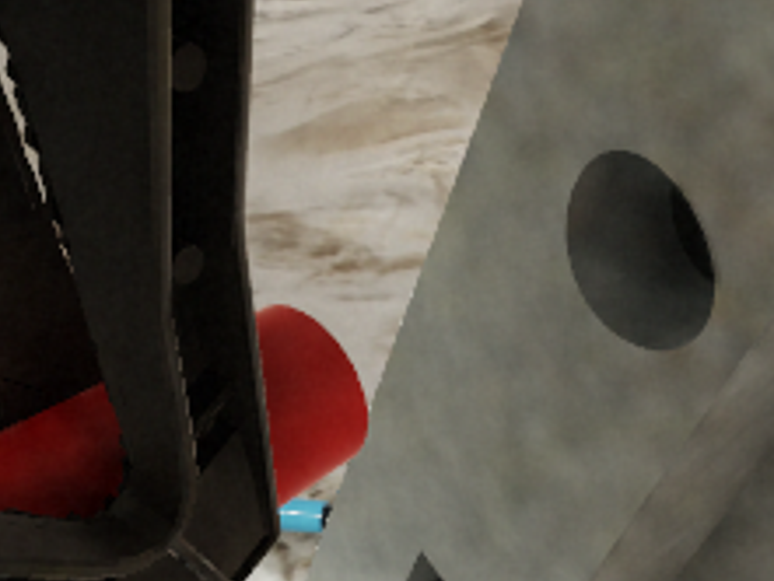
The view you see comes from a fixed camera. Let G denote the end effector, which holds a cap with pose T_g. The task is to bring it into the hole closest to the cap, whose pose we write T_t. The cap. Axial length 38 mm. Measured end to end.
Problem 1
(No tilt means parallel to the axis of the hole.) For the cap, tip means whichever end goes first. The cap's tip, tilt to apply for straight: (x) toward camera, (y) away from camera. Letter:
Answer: x
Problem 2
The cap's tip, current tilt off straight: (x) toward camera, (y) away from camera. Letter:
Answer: y
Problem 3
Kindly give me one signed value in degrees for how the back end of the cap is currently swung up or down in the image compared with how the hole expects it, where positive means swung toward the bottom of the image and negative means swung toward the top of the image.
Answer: +6°
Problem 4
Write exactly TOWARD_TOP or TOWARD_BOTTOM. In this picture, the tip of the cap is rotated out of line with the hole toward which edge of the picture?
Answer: TOWARD_TOP
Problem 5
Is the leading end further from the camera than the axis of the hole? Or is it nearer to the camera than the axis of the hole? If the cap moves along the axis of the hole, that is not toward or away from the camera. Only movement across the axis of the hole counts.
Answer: further
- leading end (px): [306, 384]
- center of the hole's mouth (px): [635, 254]
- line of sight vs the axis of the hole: 49 degrees
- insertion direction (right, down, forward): [0.76, -0.36, 0.54]
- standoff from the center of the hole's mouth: 0.0382 m
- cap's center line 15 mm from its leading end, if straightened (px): [157, 446]
